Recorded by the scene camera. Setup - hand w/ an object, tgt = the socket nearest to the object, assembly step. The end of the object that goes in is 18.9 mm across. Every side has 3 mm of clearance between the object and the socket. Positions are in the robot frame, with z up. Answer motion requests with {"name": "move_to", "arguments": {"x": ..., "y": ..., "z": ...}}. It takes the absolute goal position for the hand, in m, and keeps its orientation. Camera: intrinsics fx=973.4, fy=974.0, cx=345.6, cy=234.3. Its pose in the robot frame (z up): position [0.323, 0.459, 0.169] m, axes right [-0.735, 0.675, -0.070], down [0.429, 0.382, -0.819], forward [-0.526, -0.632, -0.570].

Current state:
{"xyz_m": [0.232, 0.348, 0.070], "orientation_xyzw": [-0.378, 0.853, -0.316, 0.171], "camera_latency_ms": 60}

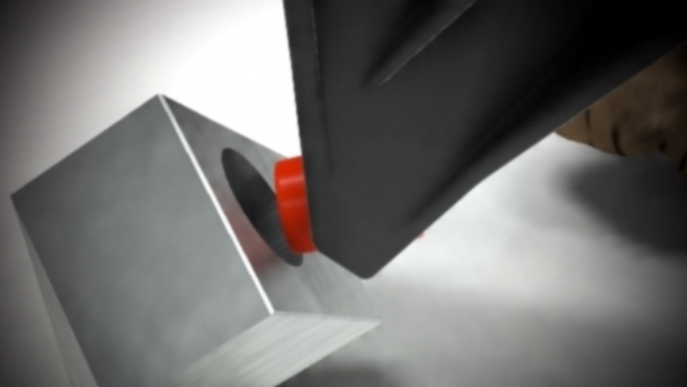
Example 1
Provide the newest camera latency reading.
60 ms
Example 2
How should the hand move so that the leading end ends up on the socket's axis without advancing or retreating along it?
{"name": "move_to", "arguments": {"x": 0.231, "y": 0.346, "z": 0.071}}
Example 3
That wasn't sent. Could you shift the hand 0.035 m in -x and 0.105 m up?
{"name": "move_to", "arguments": {"x": 0.197, "y": 0.348, "z": 0.175}}
